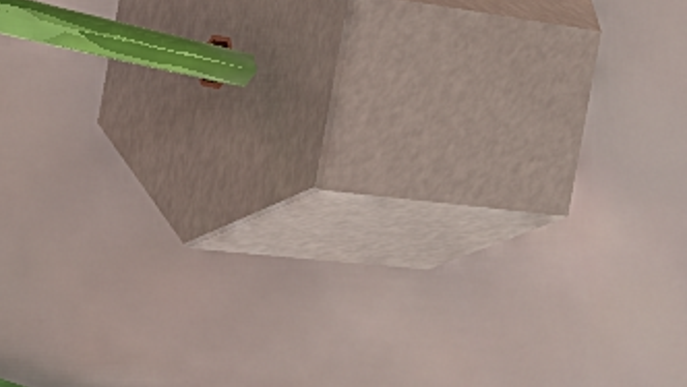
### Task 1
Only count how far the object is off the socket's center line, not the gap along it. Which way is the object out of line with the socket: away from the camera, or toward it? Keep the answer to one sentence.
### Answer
It is out of line toward the camera.

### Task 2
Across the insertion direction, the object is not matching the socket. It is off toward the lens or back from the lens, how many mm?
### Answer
Toward the lens, 6.6 mm.

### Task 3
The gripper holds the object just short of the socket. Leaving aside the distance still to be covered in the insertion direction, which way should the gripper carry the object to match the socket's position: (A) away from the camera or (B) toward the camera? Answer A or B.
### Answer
A

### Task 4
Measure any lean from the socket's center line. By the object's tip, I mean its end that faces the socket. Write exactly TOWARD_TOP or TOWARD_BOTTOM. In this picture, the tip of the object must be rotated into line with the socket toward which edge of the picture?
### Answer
TOWARD_TOP

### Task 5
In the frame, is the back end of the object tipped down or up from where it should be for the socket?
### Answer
up

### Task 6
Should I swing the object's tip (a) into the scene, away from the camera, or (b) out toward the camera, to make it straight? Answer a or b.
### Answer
b

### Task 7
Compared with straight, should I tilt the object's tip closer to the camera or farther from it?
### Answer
Closer to the camera.
